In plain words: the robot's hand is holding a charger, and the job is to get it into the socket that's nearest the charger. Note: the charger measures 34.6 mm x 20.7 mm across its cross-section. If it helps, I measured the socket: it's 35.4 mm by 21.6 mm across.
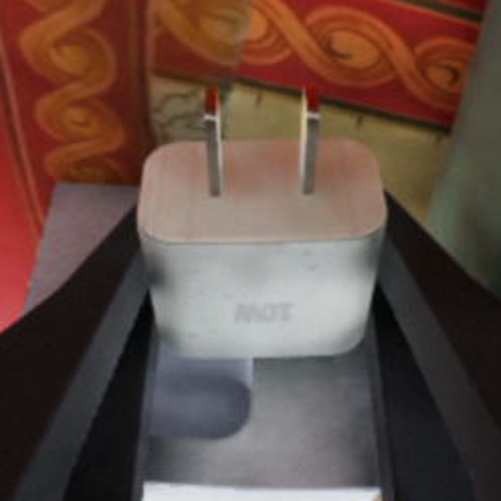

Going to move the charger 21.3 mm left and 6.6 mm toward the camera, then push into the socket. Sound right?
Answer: No. Swing the charger's rear end 2.4° left and 8.6° toward the camera, pivoting on its leading end. Turn it 3.4° clockwise, as seen from its rear end. Then make that move, and push it straight in.

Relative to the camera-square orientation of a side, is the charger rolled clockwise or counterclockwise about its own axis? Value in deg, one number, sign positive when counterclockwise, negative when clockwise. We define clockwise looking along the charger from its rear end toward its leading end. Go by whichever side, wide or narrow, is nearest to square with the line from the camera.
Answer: 1.6

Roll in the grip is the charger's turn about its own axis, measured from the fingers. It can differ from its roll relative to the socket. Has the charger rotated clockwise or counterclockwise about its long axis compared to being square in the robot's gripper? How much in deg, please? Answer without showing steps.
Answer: Counterclockwise, 1.3°
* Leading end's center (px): [261, 309]
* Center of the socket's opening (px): [148, 377]
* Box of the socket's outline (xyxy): [46, 317, 252, 439]
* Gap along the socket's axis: 5.4 mm
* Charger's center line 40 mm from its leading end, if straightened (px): [258, 168]
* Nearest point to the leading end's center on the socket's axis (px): [143, 365]
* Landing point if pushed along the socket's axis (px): [261, 322]
